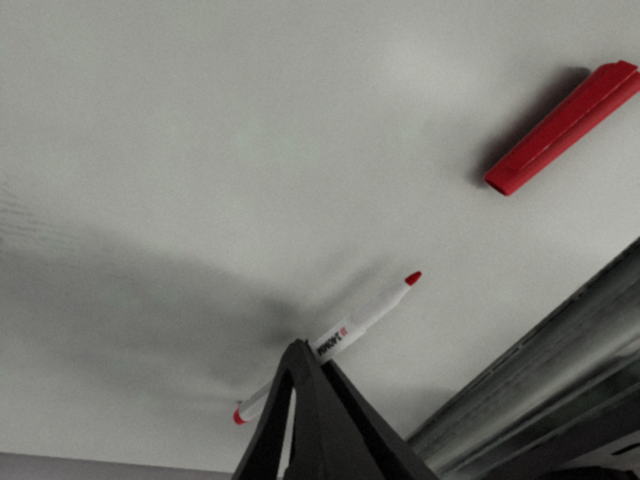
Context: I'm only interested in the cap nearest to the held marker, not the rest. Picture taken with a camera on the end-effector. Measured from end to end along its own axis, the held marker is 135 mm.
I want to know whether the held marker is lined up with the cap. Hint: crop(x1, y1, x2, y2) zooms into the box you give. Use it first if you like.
crop(330, 110, 580, 360)
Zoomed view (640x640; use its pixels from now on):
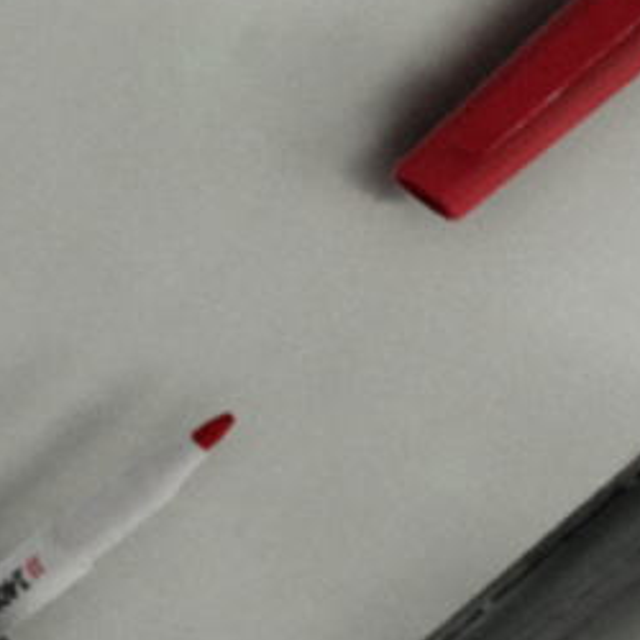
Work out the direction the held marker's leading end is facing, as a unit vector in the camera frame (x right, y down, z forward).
[0.64, -0.68, -0.37]
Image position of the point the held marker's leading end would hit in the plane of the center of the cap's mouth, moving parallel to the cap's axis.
(466, 220)
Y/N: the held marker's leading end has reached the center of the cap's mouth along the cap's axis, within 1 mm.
no
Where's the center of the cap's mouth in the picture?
(422, 196)
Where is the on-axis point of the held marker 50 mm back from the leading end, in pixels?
(14, 589)
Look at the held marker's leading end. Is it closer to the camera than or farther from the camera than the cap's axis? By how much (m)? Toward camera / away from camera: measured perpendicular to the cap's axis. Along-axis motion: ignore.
Can't tell exactly from this view: probably between 0.0130 m closer and 0.0030 m closer. I'd look again from closer, or from another side.
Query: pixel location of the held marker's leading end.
(232, 415)
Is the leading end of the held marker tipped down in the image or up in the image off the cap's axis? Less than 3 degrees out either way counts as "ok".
ok
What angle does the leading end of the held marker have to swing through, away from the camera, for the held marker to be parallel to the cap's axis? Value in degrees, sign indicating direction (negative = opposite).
-3.6
